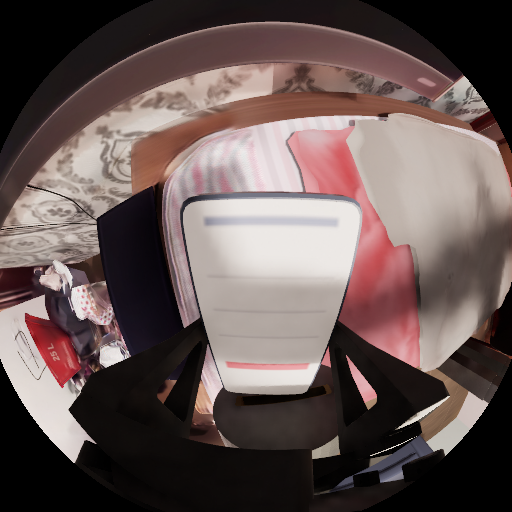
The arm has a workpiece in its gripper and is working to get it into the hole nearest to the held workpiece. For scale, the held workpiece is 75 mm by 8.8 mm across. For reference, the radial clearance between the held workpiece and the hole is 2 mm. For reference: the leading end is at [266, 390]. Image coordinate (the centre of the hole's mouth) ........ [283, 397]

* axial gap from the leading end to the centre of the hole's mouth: 10.2 mm
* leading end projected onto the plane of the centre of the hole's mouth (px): [267, 398]
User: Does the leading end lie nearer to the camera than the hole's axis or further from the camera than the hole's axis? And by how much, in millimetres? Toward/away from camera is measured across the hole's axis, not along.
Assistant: further, 1.9 mm
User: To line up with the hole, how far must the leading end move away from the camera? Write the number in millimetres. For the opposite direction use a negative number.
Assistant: -1.9
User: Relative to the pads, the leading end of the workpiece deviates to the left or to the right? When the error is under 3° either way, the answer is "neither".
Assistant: neither
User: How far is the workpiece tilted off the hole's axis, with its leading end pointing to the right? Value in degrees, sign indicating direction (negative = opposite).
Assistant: -6
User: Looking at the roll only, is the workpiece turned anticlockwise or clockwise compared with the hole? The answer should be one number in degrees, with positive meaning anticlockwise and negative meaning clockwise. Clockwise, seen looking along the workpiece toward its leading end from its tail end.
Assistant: -4
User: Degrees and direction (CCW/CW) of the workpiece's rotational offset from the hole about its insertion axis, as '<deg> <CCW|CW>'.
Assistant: 4 CW
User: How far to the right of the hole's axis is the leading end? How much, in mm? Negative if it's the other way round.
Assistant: -14.8
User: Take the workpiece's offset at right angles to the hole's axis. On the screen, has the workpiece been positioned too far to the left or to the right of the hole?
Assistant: It has been positioned too far to the left.
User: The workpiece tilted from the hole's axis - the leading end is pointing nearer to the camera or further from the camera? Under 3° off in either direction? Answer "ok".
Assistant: further
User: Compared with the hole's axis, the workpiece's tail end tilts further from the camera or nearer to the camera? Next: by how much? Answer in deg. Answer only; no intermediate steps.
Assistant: nearer, 25°
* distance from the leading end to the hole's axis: 15.0 mm
